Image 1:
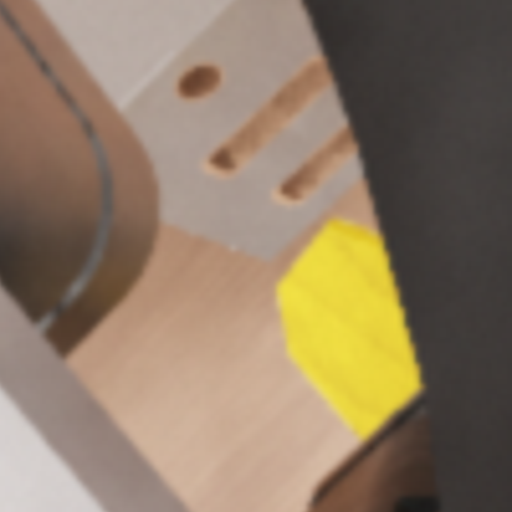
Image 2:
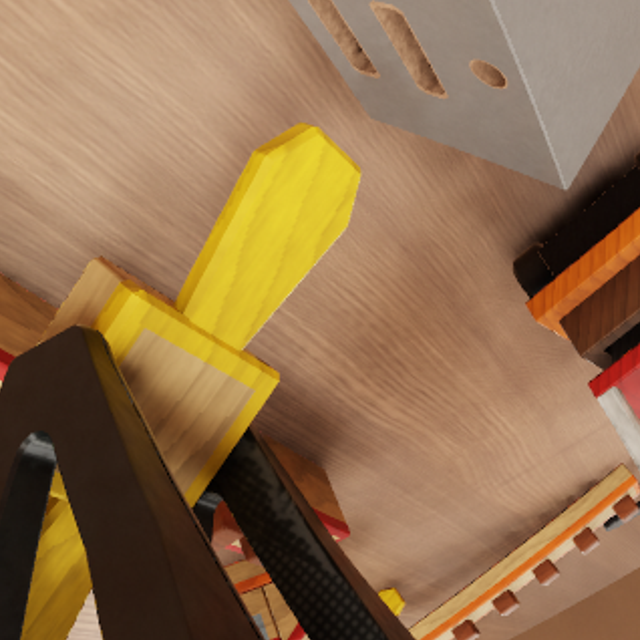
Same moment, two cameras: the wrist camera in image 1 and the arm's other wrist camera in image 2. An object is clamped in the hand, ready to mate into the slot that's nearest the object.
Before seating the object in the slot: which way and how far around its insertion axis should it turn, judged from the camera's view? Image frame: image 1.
clockwise 9°

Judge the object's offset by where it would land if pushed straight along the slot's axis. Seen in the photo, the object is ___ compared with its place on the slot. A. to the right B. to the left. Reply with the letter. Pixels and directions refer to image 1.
B

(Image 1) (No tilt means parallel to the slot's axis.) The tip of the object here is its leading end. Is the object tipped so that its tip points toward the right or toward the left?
Its tip points toward the left.

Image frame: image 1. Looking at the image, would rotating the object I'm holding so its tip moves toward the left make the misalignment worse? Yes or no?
Yes
